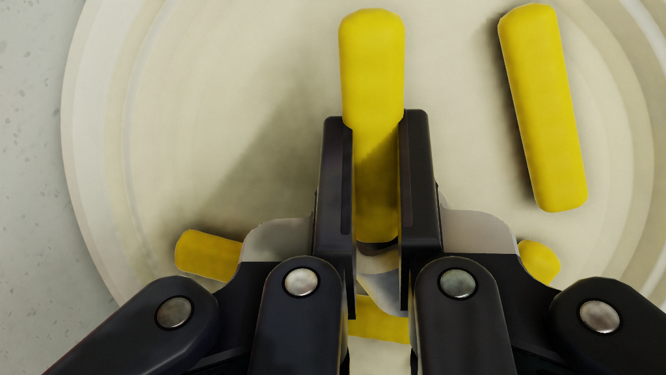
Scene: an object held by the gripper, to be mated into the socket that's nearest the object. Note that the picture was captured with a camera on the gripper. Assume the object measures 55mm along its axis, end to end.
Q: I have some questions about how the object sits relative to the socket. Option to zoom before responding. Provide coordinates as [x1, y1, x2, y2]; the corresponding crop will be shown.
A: [170, 60, 450, 340]
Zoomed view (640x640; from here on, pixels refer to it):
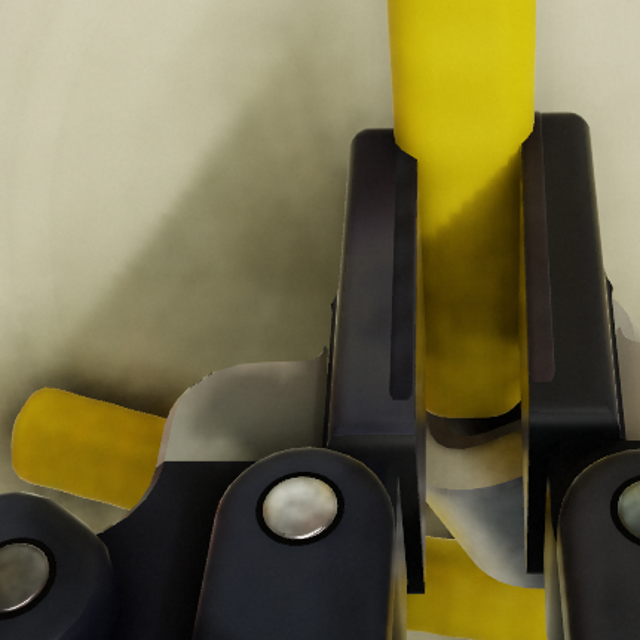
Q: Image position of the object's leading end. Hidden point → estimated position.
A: [468, 401]
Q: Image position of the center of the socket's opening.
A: [508, 381]
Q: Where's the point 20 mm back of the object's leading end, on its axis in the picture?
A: [465, 247]
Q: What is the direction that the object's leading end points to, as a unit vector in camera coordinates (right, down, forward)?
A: [0.06, 0.80, 0.60]
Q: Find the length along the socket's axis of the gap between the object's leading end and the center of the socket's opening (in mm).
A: 1.7
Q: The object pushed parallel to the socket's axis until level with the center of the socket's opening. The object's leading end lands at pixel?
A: [475, 412]
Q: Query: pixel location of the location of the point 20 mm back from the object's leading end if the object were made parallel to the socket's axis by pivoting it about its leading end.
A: [372, 266]
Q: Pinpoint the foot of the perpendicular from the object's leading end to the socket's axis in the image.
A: [500, 370]
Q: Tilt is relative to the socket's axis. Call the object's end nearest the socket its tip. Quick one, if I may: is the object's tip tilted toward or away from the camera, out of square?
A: Away
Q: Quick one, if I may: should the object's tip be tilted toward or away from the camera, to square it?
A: Toward
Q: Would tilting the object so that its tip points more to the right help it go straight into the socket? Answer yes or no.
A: yes
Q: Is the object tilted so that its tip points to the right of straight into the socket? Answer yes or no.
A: no
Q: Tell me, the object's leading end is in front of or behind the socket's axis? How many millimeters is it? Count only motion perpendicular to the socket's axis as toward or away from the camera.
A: 1.2 mm in front
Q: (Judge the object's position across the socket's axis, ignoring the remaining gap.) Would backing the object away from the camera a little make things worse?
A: No
